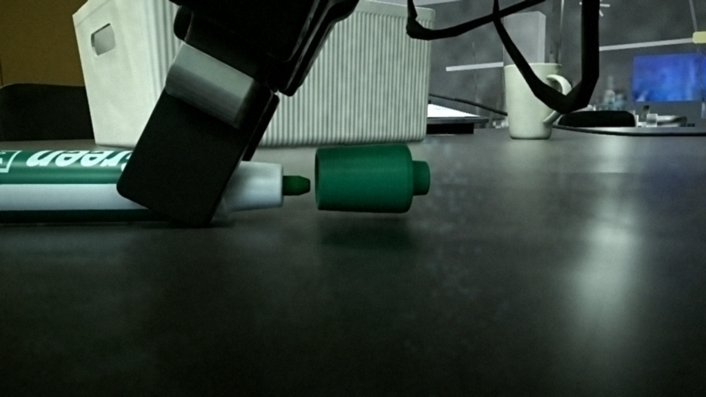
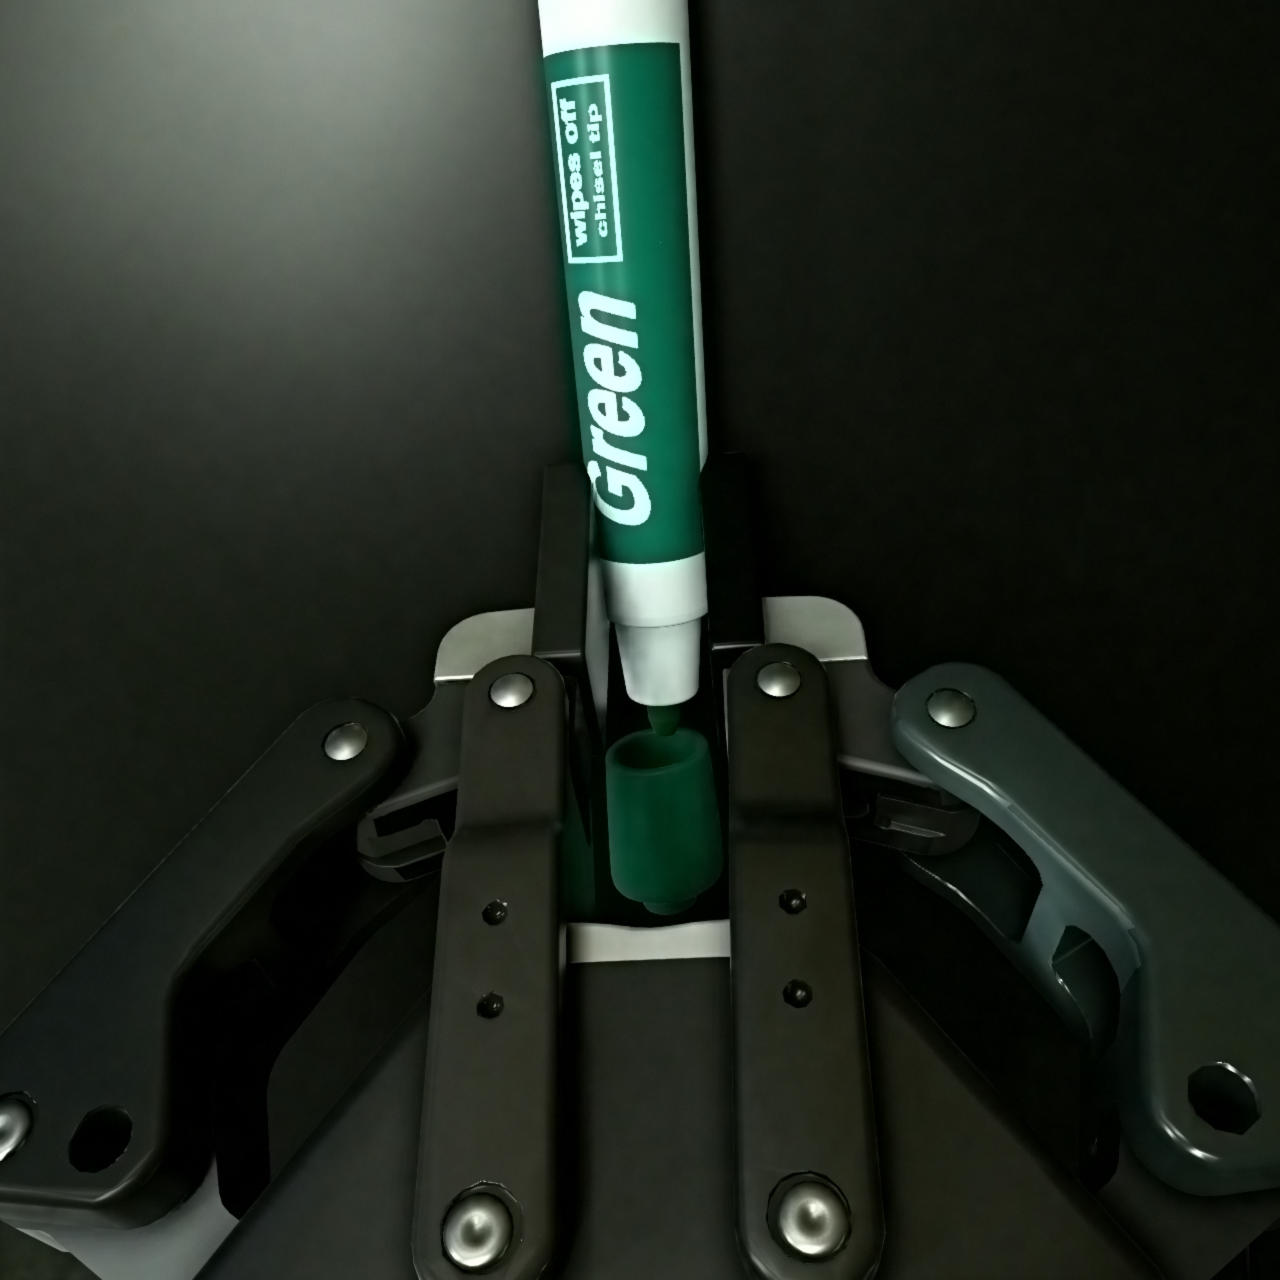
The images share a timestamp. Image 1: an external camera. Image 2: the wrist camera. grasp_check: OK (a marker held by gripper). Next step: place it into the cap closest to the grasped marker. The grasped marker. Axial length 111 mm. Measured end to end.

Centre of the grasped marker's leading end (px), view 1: (310, 185)
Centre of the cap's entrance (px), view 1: (317, 179)
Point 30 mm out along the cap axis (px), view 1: (196, 182)
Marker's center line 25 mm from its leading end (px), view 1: (211, 186)
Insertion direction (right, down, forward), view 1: [0.99, -0.03, 0.12]
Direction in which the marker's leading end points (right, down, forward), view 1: [1.00, -0.01, 0.06]
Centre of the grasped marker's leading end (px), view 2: (665, 732)
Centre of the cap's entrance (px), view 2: (656, 748)
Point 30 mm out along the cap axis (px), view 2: (628, 566)
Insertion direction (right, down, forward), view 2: [0.14, 0.92, 0.35]
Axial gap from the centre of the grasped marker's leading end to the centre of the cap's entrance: 1.7 mm
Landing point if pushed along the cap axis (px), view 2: (667, 742)
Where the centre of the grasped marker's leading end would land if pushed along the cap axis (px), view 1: (316, 185)
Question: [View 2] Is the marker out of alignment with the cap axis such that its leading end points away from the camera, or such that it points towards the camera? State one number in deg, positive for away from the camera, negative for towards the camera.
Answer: 1.0
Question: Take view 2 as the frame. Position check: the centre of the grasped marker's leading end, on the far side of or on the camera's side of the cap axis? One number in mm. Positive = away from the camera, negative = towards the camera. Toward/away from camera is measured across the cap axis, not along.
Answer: 1.6
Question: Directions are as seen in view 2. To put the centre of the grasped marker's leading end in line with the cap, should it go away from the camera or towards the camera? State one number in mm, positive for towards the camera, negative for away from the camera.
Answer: 1.6
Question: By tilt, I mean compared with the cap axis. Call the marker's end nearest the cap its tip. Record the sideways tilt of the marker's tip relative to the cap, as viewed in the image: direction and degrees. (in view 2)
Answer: Left, 3.9°
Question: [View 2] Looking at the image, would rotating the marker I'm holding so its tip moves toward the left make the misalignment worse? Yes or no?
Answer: Yes
